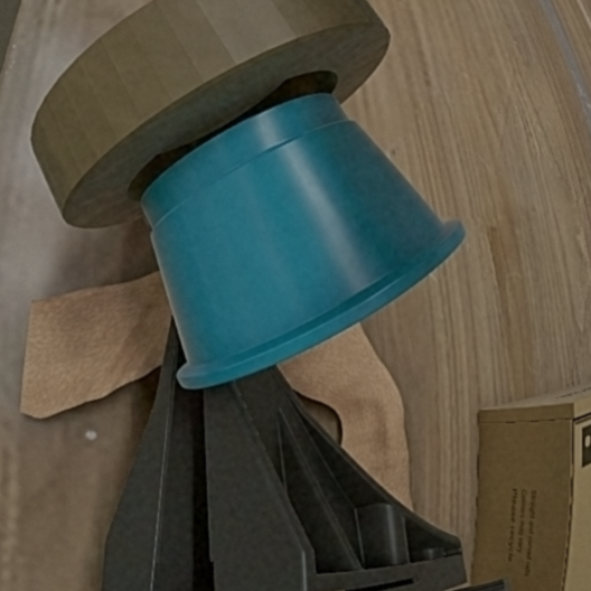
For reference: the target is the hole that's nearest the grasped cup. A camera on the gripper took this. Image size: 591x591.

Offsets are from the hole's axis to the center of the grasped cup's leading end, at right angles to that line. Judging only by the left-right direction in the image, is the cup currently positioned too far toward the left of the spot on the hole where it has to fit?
Yes

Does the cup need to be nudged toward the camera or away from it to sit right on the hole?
Away from it
